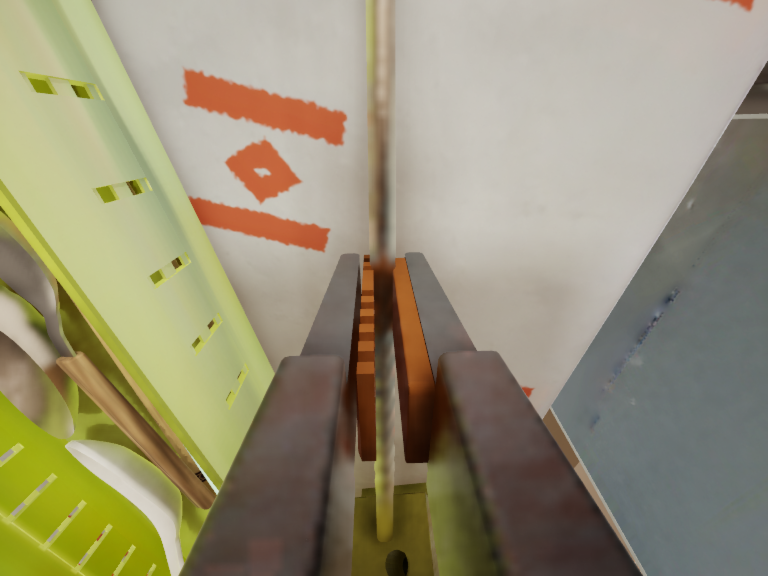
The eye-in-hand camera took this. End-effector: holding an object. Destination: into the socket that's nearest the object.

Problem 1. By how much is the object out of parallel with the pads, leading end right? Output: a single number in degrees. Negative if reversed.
0
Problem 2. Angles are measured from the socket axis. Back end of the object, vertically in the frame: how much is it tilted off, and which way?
23°, up
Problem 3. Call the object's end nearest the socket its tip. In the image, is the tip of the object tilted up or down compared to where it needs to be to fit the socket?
down
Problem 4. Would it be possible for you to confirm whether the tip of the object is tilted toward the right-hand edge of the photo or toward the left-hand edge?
It is tilted toward the left-hand edge.
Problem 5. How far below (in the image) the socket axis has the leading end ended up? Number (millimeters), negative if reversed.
-7
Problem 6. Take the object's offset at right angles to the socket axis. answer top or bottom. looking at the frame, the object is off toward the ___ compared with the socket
top
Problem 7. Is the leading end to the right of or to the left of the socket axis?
left
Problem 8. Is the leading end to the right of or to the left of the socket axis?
left
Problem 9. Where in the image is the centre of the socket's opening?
(396, 564)
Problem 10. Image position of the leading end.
(384, 534)
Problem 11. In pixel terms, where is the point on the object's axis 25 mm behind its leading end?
(384, 485)
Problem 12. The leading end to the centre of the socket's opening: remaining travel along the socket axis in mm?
Hard to tell from nearly end-on: probably 0 to 7 mm. A look from the side would help.
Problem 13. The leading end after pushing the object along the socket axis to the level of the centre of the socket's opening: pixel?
(386, 535)
